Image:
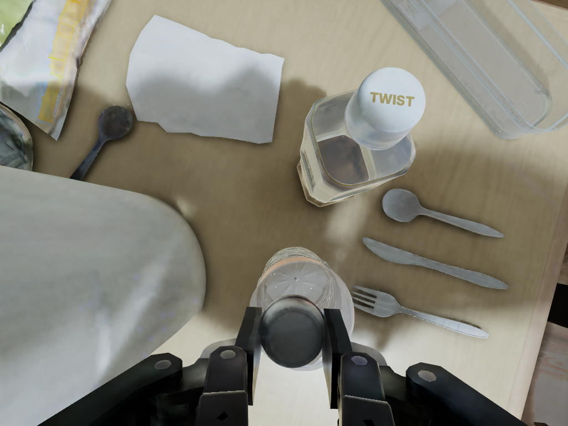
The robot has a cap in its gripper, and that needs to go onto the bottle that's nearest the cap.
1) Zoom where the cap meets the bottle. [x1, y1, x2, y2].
[200, 210, 370, 380]
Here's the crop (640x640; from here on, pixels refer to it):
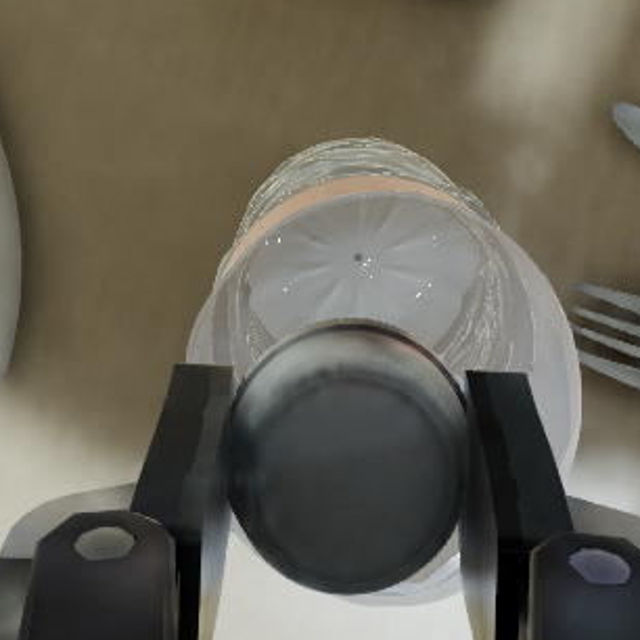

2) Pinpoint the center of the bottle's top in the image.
x=395, y=498

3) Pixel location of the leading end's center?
x=347, y=444

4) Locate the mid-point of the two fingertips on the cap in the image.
x=349, y=437

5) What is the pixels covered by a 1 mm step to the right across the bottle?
8.0

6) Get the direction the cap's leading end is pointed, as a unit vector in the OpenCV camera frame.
[0.00, 0.02, 1.00]

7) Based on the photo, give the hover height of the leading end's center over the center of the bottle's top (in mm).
9

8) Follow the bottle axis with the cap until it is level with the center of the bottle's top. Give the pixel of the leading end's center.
x=346, y=422

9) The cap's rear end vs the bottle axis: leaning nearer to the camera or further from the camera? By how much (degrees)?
1.3° further

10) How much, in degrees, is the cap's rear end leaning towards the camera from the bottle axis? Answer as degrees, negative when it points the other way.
-1.3

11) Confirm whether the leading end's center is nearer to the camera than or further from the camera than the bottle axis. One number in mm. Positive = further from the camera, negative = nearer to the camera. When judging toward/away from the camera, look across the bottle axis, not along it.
-10

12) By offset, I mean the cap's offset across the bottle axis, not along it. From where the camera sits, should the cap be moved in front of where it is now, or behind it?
behind

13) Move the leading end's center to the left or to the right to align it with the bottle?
Right

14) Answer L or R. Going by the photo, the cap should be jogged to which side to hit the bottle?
R
